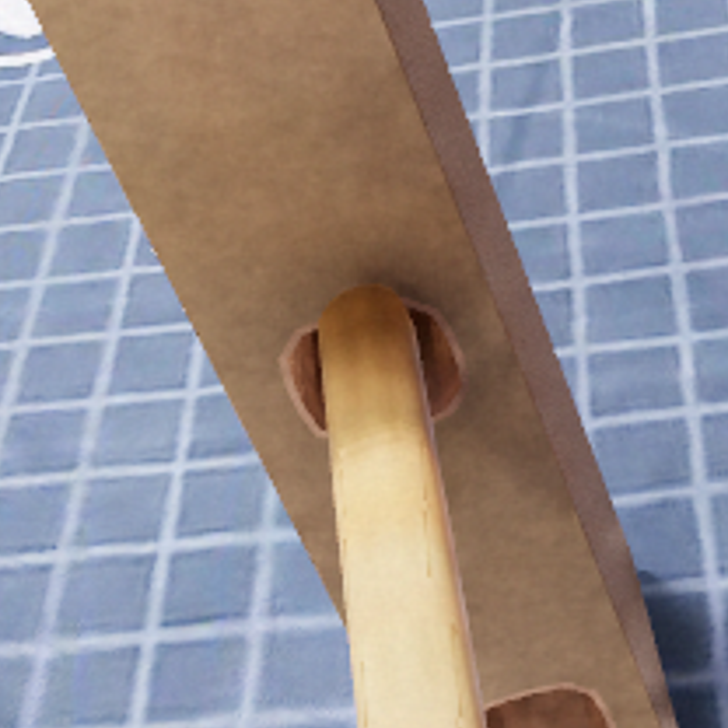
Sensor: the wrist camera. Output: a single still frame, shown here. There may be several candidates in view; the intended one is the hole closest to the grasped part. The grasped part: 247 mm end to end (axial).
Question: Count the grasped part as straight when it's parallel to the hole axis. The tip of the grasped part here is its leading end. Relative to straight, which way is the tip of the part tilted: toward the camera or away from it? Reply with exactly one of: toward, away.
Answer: away
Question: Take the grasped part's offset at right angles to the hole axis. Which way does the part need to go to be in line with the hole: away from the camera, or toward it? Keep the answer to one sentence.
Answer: It needs to go away from the camera.
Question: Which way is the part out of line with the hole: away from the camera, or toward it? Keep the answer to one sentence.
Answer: It is out of line toward the camera.
